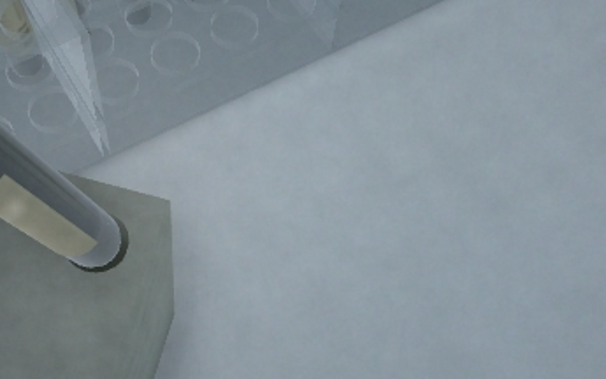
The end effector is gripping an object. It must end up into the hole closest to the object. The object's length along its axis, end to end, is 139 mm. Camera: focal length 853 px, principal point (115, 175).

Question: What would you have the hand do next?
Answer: Tilt the object's tail end 16° right and 5° away from the camera, pivoting on its leading end. Move the object 1.9 mm away from the camera. Then slide it straight in.
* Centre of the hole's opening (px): (96, 240)
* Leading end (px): (98, 243)
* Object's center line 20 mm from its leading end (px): (51, 209)
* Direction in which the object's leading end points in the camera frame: [0.33, 0.32, 0.89]
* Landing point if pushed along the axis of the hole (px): (100, 250)
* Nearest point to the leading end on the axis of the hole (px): (94, 233)
